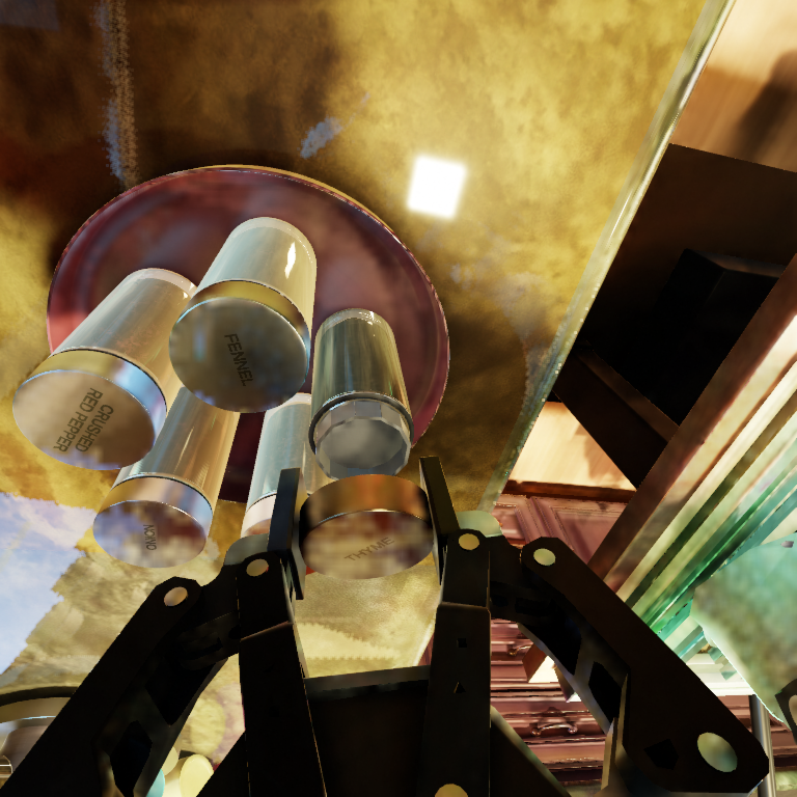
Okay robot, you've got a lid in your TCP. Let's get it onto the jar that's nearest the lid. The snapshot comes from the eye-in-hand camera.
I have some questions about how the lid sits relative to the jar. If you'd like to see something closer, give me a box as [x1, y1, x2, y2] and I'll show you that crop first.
[280, 320, 510, 550]
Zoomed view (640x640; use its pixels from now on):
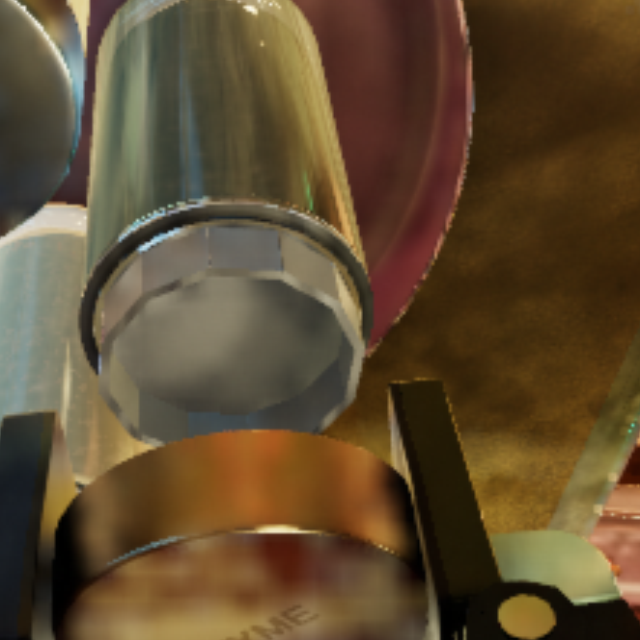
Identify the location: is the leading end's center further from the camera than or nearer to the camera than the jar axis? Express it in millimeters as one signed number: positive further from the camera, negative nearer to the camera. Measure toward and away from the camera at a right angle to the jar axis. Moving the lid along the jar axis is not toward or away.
-2.4
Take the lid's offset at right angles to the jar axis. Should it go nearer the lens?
No
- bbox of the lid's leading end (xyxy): [52, 428, 418, 628]
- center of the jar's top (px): (231, 371)
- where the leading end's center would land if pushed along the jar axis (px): (226, 358)
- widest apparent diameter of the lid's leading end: 368 px
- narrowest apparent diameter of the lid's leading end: 197 px
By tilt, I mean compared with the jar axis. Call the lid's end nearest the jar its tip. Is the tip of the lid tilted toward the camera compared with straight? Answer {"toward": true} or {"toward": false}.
{"toward": true}
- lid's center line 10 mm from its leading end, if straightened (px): (244, 606)
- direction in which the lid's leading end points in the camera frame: [-0.12, -0.70, 0.71]
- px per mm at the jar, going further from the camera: 5.3
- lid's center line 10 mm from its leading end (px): (245, 614)
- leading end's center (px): (239, 538)
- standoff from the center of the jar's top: 32.2 mm
